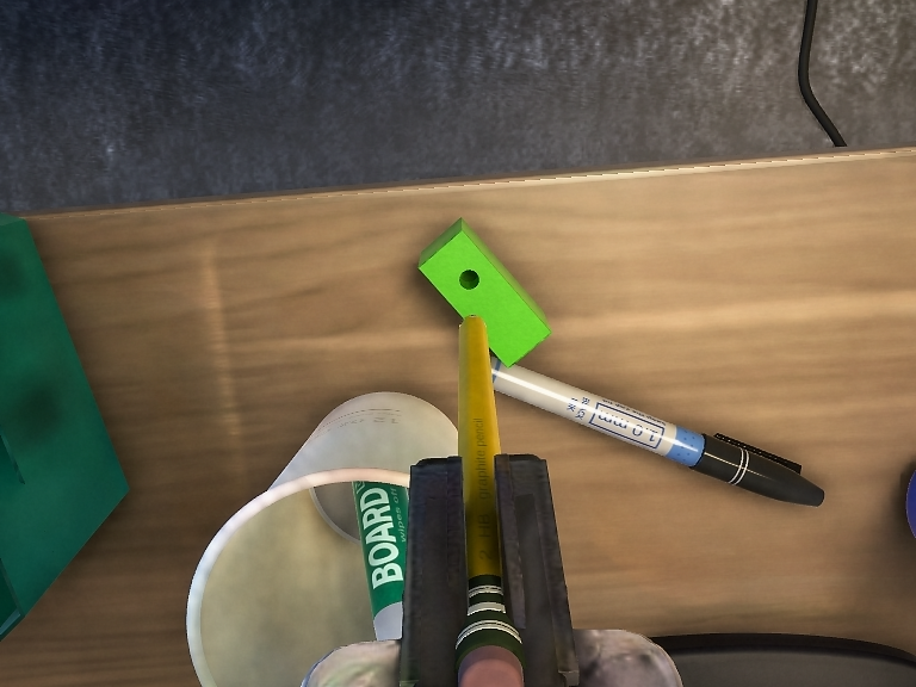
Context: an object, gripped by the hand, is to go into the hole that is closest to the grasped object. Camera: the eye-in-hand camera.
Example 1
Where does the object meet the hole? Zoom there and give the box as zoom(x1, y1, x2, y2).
zoom(400, 220, 520, 340)
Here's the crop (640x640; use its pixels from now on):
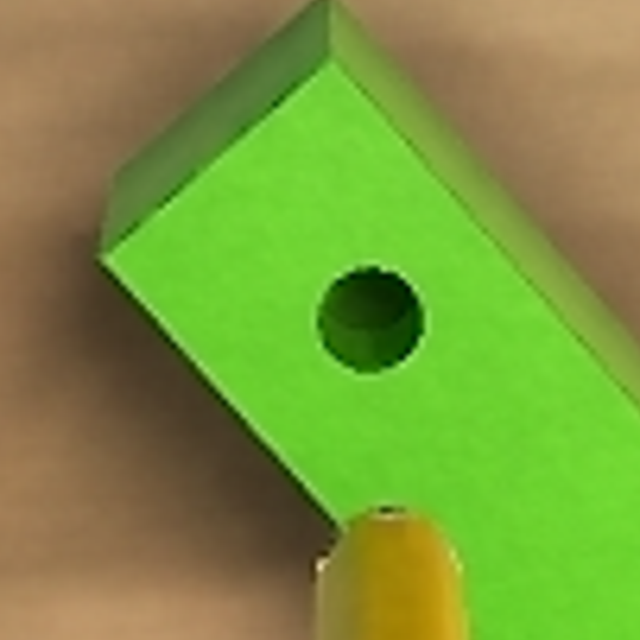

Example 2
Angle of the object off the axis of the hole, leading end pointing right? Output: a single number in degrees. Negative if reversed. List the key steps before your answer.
Leading end at (385, 510)
20 mm back along its center line: (389, 596)
If it were straight, that would be at (393, 602)
The difference has a component of 3.3 px left
At about 19.79 px/mm, that's 3.3 / 19.79 = 0.2 mm
Its tail end leans asin(0.2 / 20) = 1° that way, so its leading end points right
=> 1

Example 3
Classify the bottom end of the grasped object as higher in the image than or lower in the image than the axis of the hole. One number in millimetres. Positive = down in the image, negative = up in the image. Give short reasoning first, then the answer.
Leading end at (385, 510), hole at (370, 320)
Gap along the axis ≈ 26.3 mm
Pushed straight in, it lands at (376, 408)
Its miss has a component of 88.6 px down in the image
Scale that way ≈ 16.49 px/mm
Offset = 88.6 / 16.49 = 5.4 mm
=> 5.4
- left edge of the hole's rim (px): (316, 320)
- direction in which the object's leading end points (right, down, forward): [0.00, -0.24, 0.97]
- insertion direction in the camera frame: [0.00, -0.26, 0.97]
